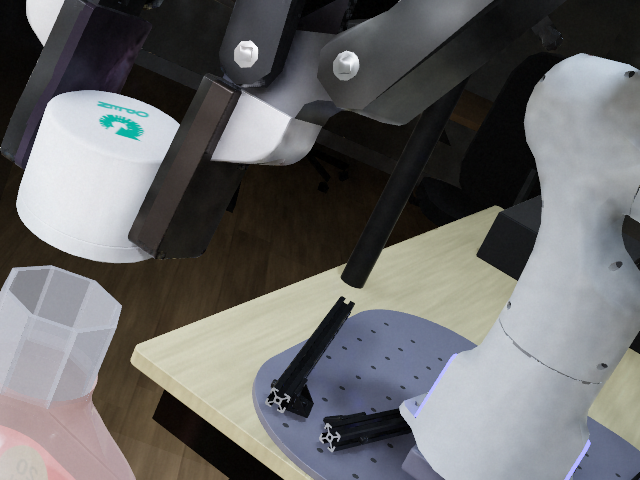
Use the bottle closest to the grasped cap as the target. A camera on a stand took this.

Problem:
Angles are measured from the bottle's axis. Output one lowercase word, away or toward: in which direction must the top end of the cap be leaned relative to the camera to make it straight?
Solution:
away

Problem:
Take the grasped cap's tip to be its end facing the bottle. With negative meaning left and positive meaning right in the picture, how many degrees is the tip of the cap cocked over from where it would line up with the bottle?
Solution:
4.6°

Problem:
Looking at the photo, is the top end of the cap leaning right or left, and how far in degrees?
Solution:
Left, 4.6°

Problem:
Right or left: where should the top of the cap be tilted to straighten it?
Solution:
right
